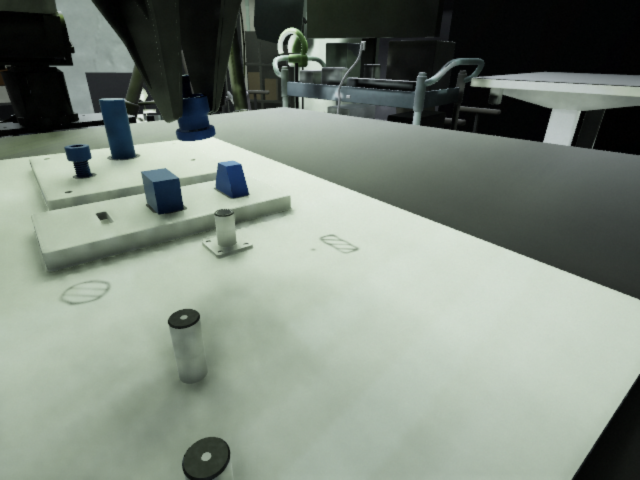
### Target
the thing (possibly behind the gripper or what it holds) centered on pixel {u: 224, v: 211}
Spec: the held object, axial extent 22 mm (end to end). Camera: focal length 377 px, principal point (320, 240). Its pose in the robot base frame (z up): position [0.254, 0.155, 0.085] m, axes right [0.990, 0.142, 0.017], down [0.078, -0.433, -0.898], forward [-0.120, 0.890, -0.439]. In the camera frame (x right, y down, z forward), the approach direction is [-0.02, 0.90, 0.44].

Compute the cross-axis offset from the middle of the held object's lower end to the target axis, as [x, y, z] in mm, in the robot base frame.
[6.2, 4.1, 0.0]
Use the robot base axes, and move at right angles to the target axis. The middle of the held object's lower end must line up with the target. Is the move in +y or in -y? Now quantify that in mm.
4.1 mm +y
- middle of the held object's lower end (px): (196, 136)
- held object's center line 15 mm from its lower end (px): (187, 96)
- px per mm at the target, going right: 2.4
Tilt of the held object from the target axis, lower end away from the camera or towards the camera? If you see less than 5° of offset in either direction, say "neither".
neither
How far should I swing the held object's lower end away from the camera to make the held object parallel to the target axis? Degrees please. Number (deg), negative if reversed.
-1
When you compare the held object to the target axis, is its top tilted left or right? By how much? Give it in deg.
5° left
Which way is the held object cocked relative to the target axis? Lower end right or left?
right
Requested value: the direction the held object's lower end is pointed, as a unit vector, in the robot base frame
[0.07, 0.06, -1.00]
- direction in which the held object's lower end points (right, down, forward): [0.06, 0.88, 0.48]
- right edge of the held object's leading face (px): (216, 134)
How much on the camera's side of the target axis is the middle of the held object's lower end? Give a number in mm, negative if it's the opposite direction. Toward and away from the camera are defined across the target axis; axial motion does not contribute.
1.2
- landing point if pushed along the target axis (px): (206, 214)
